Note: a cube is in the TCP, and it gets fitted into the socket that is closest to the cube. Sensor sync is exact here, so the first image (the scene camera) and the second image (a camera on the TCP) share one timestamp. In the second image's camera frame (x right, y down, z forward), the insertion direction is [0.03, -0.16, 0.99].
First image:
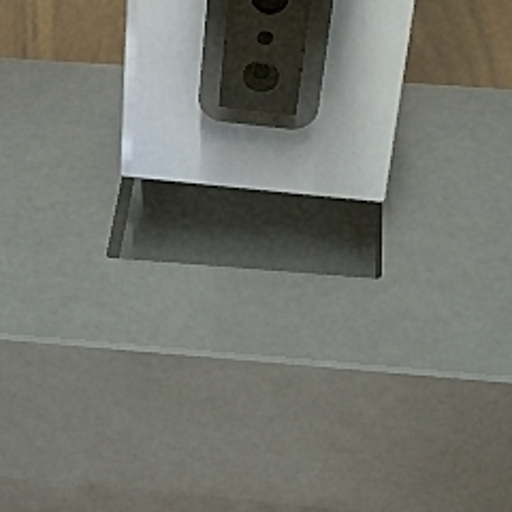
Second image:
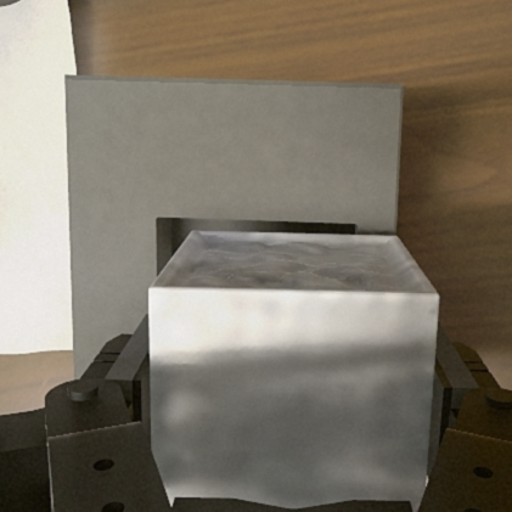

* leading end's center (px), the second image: (292, 326)
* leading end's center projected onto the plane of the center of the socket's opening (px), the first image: (258, 146)
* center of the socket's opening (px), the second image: (255, 313)
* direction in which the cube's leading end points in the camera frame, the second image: [-0.02, -0.19, 0.98]
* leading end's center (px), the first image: (259, 115)
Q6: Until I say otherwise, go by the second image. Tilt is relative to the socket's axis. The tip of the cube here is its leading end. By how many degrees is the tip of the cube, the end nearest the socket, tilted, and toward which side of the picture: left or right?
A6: 4° to the left
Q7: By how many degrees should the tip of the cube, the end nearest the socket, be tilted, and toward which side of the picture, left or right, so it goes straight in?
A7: 4° to the right
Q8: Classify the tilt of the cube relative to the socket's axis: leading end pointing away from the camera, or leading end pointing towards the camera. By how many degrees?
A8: 1 degree towards
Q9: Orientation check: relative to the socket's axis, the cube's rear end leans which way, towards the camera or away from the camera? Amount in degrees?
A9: 1 degree away
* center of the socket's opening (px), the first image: (251, 179)
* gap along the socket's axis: 8.2 mm
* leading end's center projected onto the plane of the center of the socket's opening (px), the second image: (294, 317)
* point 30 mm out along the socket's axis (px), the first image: (258, 58)
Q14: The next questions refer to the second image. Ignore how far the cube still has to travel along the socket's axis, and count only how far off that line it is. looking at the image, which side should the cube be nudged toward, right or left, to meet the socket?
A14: left
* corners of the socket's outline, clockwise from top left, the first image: (138, 92), (384, 108), (381, 279), (105, 257)
